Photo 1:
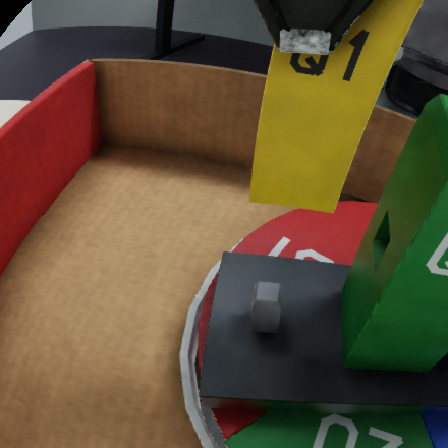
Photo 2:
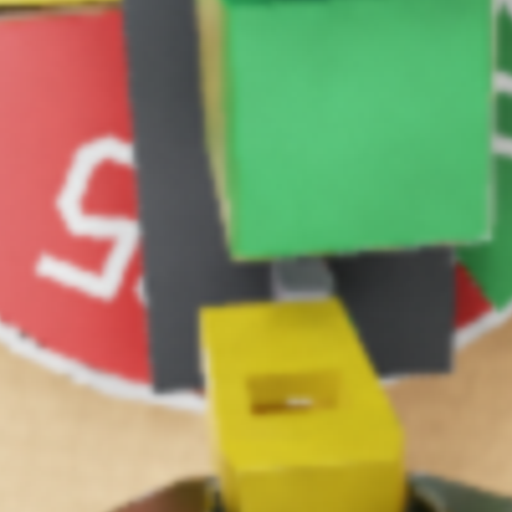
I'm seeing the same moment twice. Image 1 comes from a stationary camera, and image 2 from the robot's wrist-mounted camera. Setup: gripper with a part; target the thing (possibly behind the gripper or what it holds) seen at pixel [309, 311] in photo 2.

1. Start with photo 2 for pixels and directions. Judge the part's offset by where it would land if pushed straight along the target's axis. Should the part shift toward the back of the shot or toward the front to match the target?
Toward the back

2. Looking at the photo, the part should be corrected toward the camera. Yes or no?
No

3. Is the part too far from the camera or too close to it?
Too close to the camera, by 3.8 mm.

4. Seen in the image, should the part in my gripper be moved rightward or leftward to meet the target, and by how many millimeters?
Rightward, 5.7 mm

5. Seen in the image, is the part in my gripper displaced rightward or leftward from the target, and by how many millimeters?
Leftward, 5.7 mm

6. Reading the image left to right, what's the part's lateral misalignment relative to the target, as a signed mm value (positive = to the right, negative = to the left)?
-5.7 mm
